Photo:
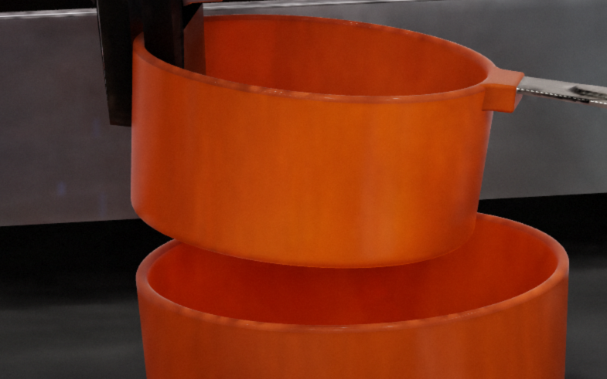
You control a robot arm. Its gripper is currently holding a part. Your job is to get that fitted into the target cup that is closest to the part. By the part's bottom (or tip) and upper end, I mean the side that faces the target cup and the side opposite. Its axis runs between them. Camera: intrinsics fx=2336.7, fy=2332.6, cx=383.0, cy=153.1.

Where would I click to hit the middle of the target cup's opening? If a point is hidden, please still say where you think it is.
(352, 261)

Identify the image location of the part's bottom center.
(302, 216)

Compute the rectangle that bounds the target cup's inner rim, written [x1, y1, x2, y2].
[146, 207, 556, 324]

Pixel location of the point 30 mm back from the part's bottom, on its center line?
(315, 74)

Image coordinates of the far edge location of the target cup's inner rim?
(348, 207)

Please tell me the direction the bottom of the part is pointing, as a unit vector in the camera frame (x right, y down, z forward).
[-0.09, 0.96, 0.25]

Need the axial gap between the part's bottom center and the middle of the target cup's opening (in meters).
0.009 m

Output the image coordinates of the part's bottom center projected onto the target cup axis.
(350, 216)

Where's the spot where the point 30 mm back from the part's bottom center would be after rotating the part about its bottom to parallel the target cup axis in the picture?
(296, 73)

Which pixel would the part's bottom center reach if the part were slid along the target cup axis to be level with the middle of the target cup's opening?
(304, 260)

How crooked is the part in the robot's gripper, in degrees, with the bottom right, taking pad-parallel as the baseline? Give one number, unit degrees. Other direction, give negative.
-5

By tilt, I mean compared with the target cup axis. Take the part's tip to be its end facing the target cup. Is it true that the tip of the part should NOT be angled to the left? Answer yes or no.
yes

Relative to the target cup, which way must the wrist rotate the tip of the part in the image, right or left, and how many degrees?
Right, 7 degrees

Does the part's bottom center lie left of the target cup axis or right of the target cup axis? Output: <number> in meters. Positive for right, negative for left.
-0.010

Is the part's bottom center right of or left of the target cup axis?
Left

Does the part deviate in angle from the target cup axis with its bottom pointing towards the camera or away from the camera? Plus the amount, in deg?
Away, 1 degree

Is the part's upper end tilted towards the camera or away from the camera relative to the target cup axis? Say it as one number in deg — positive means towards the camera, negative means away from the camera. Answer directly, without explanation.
1
